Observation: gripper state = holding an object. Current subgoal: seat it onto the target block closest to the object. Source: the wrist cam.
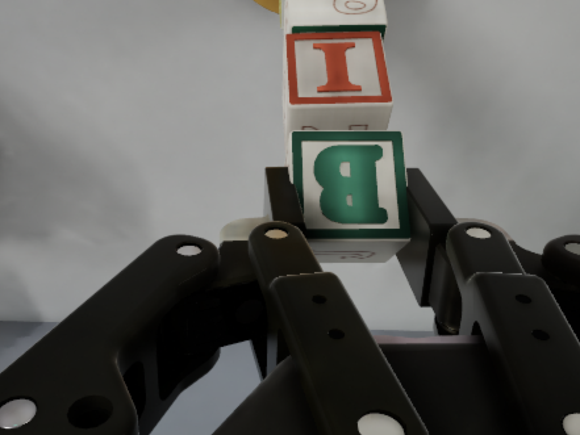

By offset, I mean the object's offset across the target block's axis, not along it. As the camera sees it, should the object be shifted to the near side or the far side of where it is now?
the far side
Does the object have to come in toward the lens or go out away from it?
out
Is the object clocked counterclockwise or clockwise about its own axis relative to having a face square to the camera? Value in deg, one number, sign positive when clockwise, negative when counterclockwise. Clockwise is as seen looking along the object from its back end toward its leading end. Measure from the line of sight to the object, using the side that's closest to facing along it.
+9
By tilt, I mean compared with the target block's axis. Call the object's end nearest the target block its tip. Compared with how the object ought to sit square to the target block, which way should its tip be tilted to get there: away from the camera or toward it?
Away from the camera
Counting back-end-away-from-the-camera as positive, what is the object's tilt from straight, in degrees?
15 degrees
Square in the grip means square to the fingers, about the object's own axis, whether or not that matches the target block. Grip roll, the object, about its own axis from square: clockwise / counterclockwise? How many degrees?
Counterclockwise, 1°
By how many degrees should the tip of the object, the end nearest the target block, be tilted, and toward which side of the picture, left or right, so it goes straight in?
3° to the left
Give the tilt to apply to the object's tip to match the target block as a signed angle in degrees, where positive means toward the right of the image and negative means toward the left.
-3°
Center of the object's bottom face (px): (338, 149)
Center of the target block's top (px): (336, 138)
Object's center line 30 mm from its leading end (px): (343, 252)
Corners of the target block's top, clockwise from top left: (287, 105), (395, 103), (379, 166), (285, 168)
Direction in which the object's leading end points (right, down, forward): [0.00, -0.95, 0.32]
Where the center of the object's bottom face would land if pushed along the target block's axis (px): (336, 127)
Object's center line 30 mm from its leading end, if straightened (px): (348, 242)
